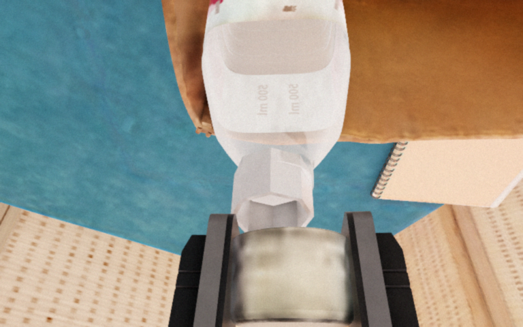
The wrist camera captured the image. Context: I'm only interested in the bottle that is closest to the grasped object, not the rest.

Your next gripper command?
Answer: Swing the grasped object's back end 15.9 degrees toward the viewer, pivoting on its leading end. Shift the grasped object 0.0051 m to the left and 0.0091 m away from the viewer. Then guide it straight on.
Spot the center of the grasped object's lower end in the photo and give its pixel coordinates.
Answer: (289, 243)
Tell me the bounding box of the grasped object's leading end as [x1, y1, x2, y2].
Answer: [231, 226, 349, 256]
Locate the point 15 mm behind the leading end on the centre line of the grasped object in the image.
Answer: (291, 299)
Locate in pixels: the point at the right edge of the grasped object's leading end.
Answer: (348, 242)
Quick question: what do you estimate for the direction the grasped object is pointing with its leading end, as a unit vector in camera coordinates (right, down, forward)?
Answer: [0.01, -0.90, 0.43]
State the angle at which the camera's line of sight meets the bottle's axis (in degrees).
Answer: 56.3 degrees
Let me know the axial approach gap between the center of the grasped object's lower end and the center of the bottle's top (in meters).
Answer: 0.0147 m
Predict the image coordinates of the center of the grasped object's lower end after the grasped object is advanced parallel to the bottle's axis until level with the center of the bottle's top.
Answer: (288, 199)
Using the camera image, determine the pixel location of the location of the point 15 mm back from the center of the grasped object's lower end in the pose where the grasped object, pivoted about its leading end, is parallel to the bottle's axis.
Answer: (291, 295)
